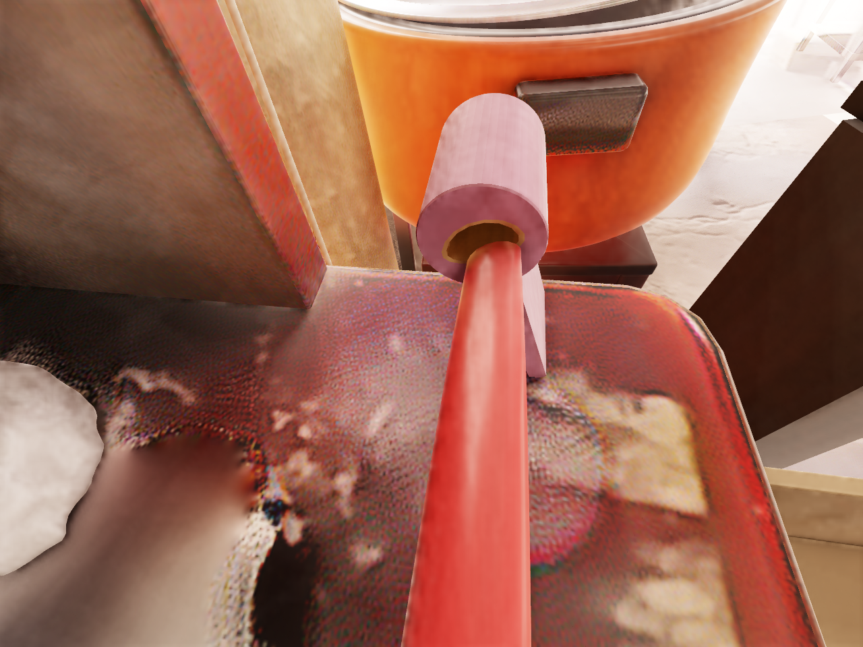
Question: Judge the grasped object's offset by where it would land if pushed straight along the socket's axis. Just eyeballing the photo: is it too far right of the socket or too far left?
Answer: It's too far right.

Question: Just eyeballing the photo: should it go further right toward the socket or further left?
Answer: It should go further left.

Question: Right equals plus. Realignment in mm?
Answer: -3.5 mm

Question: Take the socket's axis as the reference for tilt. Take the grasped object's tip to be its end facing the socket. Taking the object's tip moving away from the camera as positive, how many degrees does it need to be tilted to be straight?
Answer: -9°

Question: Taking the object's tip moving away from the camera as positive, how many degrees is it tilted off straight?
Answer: 9°

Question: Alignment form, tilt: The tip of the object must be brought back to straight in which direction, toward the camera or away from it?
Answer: The tip must be brought back 9° toward the camera.

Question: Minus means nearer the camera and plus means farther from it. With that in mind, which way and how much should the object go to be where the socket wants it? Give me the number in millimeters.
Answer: -1.2 mm
